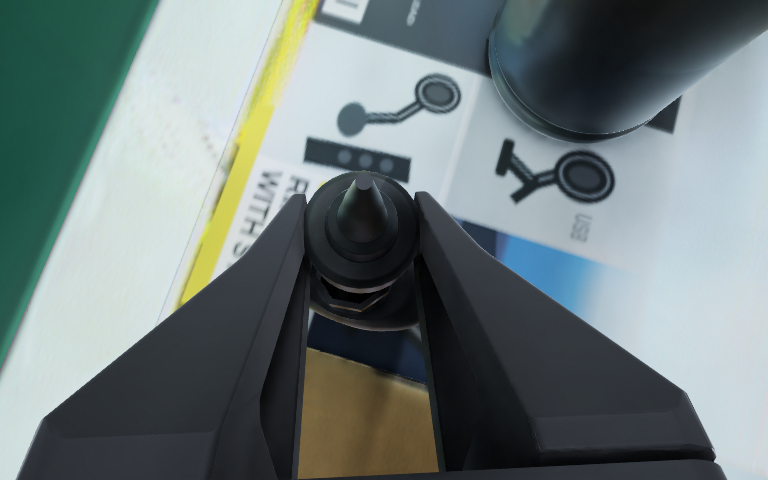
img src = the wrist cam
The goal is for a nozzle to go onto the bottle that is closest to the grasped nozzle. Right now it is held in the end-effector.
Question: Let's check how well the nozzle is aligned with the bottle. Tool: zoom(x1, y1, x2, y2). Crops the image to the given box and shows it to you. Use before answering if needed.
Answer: zoom(220, 160, 470, 410)
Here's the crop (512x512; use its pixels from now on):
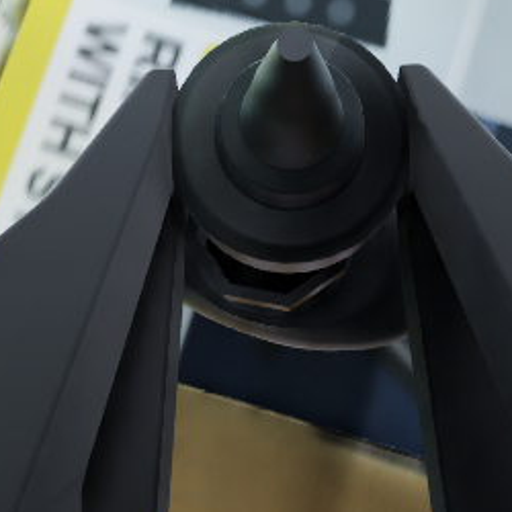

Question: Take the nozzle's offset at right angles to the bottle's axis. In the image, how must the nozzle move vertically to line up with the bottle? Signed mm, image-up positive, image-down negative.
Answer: -6.5 mm

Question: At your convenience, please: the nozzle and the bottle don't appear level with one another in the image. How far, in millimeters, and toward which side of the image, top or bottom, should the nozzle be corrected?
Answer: Toward the bottom, 6.5 mm

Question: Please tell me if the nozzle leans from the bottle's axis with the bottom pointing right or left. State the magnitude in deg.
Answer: Left, 1°

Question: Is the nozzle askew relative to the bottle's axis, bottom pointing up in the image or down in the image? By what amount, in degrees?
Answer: Up, 1°

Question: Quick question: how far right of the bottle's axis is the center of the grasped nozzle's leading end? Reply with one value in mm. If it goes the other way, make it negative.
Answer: 2.2

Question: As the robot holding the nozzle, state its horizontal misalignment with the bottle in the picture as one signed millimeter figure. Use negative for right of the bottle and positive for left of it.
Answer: -2.2 mm
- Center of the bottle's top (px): [271, 219]
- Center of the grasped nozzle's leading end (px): [289, 163]
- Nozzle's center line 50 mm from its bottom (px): [294, 51]
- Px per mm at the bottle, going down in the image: 8.3
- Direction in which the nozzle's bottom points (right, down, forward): [-0.05, 0.16, 0.99]
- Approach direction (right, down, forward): [-0.04, 0.17, 0.98]
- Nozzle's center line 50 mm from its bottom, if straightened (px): [286, 44]
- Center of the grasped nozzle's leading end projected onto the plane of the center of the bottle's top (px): [290, 166]
